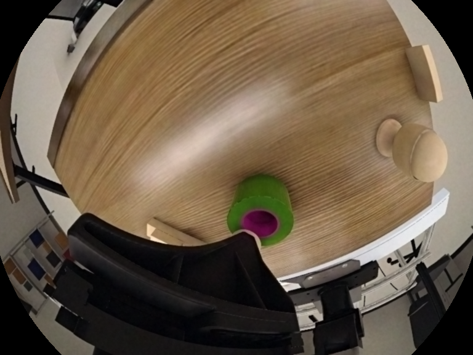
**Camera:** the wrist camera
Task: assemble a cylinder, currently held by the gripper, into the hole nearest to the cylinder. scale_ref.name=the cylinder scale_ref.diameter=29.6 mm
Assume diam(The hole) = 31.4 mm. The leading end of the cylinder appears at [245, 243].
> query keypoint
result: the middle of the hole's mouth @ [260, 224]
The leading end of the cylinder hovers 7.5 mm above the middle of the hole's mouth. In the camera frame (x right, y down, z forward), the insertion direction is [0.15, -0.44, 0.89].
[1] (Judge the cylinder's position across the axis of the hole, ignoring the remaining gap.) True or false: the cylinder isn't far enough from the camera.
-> False
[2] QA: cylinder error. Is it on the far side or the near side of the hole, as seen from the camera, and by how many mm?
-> Far side, 18 mm
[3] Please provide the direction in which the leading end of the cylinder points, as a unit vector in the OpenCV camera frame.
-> [0.32, -0.16, 0.93]
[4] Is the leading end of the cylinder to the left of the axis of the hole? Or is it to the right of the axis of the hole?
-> Left
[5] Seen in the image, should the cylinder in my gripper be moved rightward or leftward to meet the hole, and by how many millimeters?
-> Rightward, 11 mm
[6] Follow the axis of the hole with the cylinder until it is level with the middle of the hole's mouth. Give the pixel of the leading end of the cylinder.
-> [246, 237]
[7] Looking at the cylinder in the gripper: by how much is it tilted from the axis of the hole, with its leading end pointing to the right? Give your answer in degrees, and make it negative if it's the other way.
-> 11.0
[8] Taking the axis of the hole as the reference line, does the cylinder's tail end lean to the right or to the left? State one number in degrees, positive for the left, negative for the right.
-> 11.0
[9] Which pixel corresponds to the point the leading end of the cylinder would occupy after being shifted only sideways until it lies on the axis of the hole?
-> [259, 230]
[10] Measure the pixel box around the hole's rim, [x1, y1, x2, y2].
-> [242, 210, 277, 236]
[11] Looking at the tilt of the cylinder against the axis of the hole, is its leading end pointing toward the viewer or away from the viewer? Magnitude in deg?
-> 15.7° away
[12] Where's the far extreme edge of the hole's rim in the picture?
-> [258, 236]
